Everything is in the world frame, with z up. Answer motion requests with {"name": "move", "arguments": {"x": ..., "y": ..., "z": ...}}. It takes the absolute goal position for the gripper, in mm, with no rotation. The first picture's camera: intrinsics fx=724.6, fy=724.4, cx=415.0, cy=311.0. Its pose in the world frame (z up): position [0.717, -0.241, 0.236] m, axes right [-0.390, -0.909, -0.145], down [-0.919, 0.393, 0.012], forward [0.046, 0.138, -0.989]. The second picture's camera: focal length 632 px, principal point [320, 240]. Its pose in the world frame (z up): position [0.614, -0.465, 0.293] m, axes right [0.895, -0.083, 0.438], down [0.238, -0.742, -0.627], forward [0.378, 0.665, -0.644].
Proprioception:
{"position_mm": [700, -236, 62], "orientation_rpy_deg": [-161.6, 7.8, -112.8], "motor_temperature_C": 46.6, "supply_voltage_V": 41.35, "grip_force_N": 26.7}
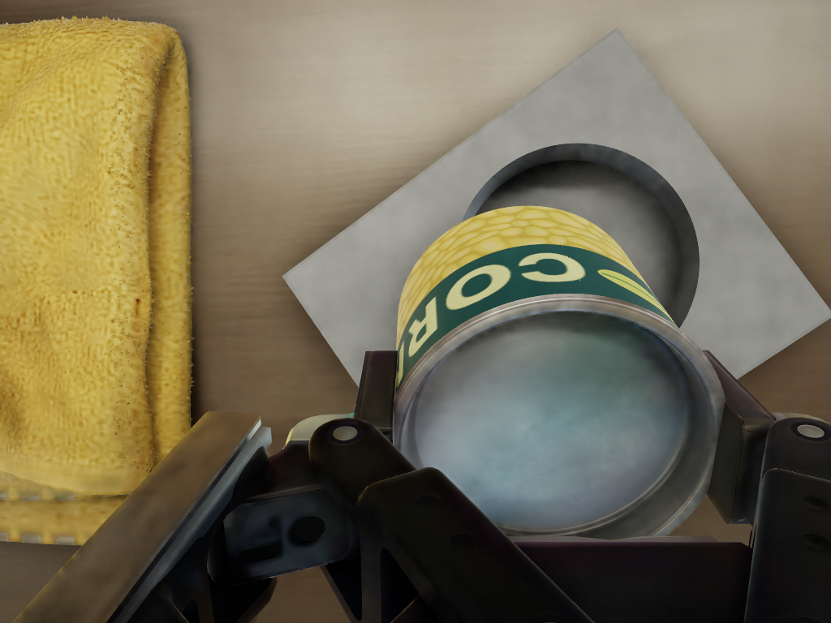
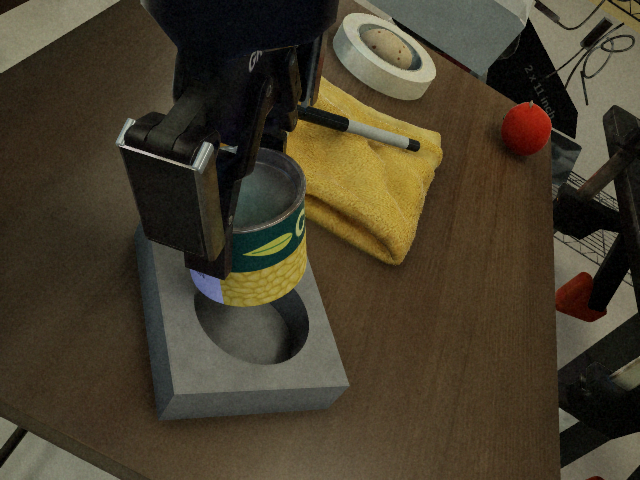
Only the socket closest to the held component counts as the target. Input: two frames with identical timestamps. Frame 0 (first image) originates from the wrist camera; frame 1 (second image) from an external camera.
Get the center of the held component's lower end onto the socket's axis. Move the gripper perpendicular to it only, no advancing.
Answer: {"name": "move", "arguments": {"x": 709, "y": -256, "z": 62}}

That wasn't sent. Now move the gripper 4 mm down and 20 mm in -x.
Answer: {"name": "move", "arguments": {"x": 680, "y": -236, "z": 58}}
